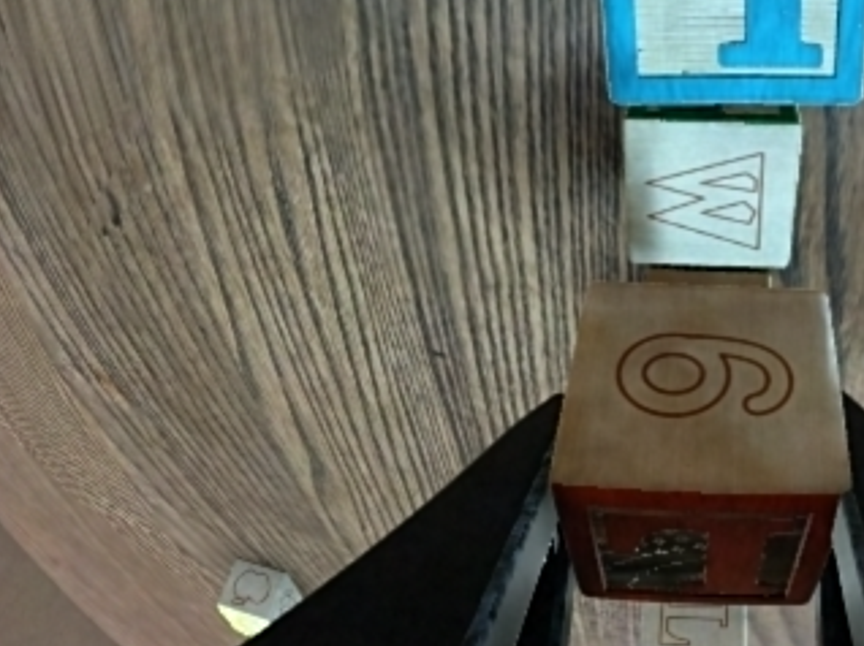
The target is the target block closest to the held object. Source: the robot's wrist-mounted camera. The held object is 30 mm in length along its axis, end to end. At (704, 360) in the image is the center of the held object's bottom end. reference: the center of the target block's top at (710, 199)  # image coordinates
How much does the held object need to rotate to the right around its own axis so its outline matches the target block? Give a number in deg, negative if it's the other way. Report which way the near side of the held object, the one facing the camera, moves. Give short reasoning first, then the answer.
Across its leading end, its midline runs from (595, 355) to (813, 363)
Matched to the target block, that would run from (595, 356) to (813, 362)
So it's rolled about 1° to the right
Final answer: -1
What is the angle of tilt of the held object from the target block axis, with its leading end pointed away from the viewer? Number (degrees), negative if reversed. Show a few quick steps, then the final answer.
If it were straight, the held object would be seen about 44° from end-on
It's seen about 49° from end-on
Its back end leans 49 - 44 = 5° away from the viewer, so its leading end points toward the viewer
Final answer: -5
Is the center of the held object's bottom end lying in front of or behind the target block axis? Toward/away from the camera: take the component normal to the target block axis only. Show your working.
Leading end at (704, 360), target block at (710, 199)
Gap along the axis ≈ 35.9 mm
Pushed straight on, it lands at (710, 217)
Its miss has a component of 18.0 px away from the viewer
Scale that way ≈ 4.85 px/mm
Offset = 18.0 / 4.85 = 3.7 mm
Final answer: Behind
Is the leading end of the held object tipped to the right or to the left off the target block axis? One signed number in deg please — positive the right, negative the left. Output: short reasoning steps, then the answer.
Leading end at (704, 360)
20 mm back along its center line: (699, 486)
If it were straight, that would be at (699, 478)
The difference has a component of 1.0 px to the right
At about 8.54 px/mm, that's 1.0 / 8.54 = 0.1 mm
Its back end leans asin(0.1 / 20) = 0° that way
Final answer: 0
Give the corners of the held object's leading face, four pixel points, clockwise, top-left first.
(586, 275), (828, 284), (799, 426), (603, 419)
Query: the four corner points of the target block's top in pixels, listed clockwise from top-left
(620, 118), (804, 124), (789, 270), (627, 265)
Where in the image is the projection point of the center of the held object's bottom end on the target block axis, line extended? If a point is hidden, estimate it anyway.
(704, 340)
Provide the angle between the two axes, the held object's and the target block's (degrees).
5
